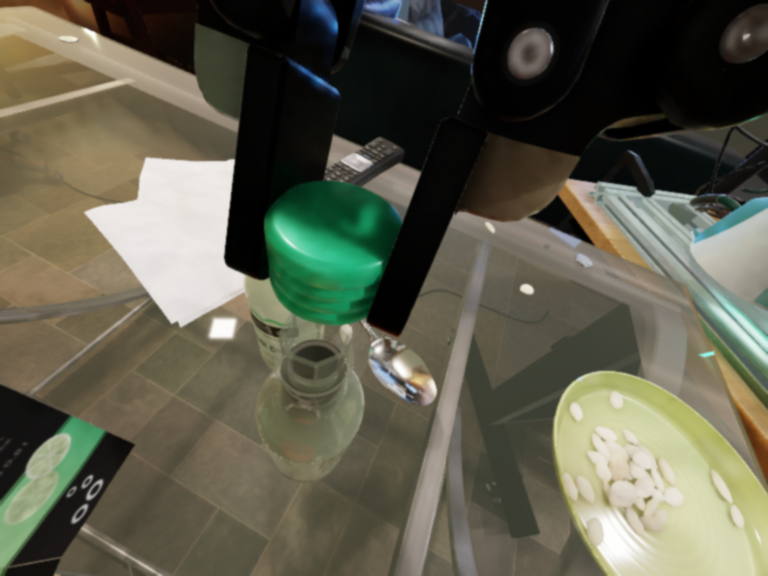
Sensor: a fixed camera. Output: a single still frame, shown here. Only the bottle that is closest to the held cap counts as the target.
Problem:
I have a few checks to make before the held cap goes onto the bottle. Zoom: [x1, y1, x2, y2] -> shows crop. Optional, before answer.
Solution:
[220, 170, 480, 430]
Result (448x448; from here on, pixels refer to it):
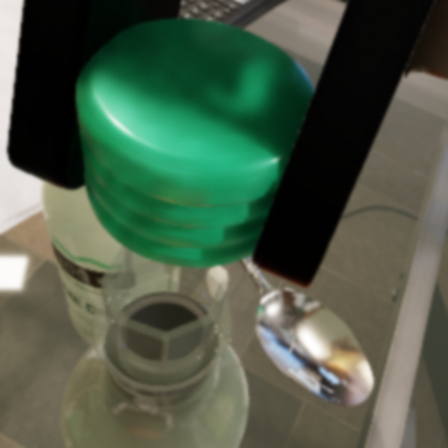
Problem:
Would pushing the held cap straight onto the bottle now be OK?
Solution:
Not yet. Move the held cap 2.5 mm left. Then push it straight on.
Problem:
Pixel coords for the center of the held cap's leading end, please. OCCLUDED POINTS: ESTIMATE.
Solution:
[193, 185]
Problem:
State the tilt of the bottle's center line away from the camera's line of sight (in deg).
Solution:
29°
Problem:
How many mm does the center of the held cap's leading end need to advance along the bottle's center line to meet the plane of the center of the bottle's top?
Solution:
24.0 mm
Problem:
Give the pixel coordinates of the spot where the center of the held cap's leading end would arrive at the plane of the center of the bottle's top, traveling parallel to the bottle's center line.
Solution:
[183, 275]
